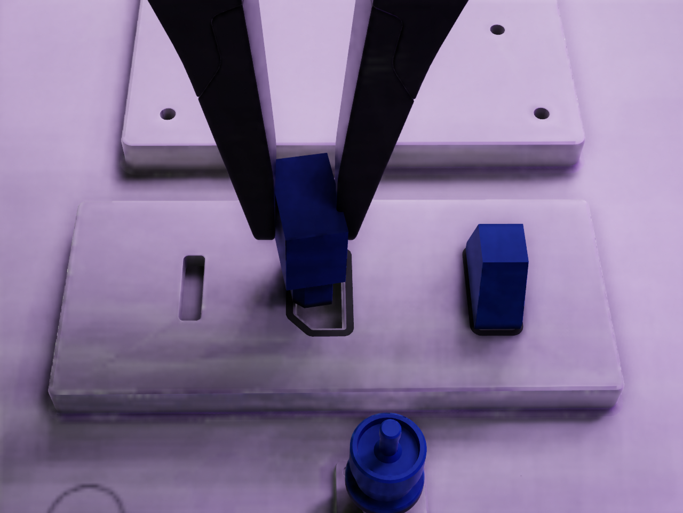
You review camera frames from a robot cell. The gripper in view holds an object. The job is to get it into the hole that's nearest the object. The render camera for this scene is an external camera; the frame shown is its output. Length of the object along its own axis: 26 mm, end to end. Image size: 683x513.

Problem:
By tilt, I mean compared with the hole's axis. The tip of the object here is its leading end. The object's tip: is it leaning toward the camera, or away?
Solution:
toward

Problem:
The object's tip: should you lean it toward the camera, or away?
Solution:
away

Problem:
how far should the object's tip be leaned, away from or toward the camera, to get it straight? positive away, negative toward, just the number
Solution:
+3°

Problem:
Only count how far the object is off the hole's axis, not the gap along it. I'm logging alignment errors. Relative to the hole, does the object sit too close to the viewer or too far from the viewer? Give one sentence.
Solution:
It sits too far from the viewer.

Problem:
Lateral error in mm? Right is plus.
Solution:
-2.8 mm

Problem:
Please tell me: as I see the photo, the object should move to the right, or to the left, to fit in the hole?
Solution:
To the right

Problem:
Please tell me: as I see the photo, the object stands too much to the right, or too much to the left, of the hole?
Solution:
Too much to the left
